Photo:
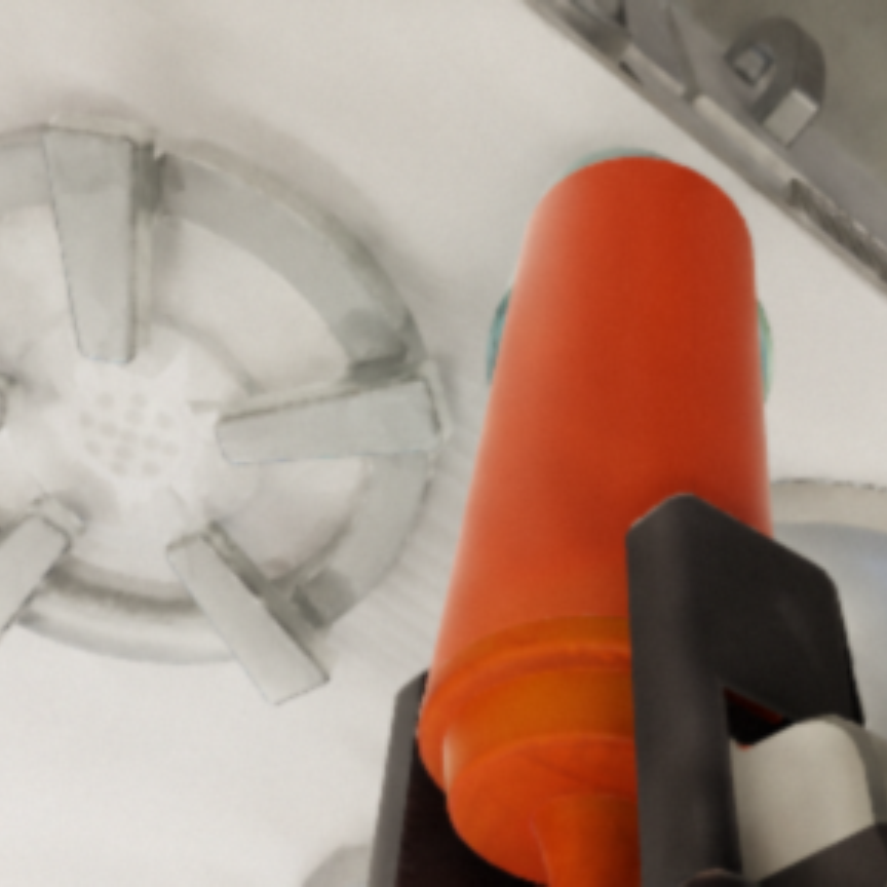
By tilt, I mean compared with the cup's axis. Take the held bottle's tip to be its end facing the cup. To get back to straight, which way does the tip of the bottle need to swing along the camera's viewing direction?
Away from the camera
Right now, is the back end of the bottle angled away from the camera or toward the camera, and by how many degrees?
Away from the camera, 14 degrees
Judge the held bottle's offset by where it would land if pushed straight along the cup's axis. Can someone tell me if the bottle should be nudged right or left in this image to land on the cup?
It should be nudged left.
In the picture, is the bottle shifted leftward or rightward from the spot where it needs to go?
It's shifted rightward.
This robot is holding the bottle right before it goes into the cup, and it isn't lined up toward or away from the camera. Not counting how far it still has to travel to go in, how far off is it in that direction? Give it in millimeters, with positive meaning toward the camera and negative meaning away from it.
+22 mm
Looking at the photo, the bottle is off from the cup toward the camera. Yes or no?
Yes
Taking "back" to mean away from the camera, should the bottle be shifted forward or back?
back
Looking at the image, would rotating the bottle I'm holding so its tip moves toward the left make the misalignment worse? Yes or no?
No
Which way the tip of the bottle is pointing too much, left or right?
It points too much to the right.
